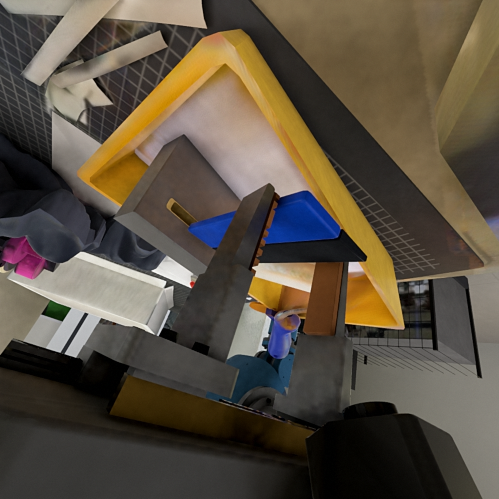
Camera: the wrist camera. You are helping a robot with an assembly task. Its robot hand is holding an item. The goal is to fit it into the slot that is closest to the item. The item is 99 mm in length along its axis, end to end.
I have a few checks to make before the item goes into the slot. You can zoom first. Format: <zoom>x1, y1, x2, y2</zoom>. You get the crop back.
<zoom>50, 60, 350, 360</zoom>
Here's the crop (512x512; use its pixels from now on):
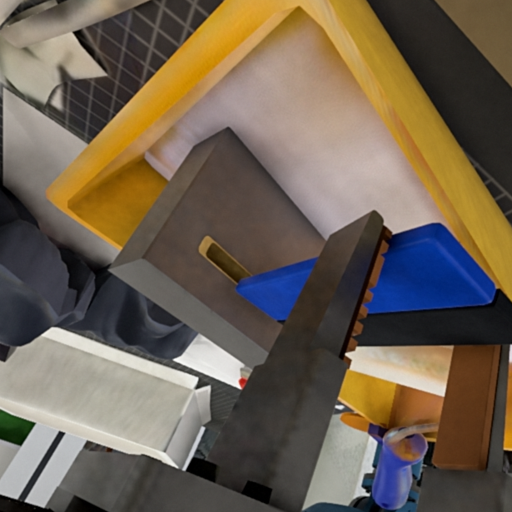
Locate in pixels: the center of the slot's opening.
(252, 286)
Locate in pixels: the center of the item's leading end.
(281, 317)
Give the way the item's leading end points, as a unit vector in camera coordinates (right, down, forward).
[-0.62, 0.04, 0.78]
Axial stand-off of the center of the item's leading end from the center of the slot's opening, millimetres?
10.6 mm
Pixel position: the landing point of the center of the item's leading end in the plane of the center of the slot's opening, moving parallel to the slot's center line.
(263, 319)
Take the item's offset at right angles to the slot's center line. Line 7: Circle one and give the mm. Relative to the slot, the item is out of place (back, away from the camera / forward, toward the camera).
Back, away from the camera, 3.4 mm
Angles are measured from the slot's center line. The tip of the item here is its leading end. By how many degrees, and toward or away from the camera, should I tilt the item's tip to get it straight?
14 degrees, toward the camera.
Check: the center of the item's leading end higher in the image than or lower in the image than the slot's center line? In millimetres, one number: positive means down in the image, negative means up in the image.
14.8
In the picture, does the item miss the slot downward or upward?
It misses downward in the picture.
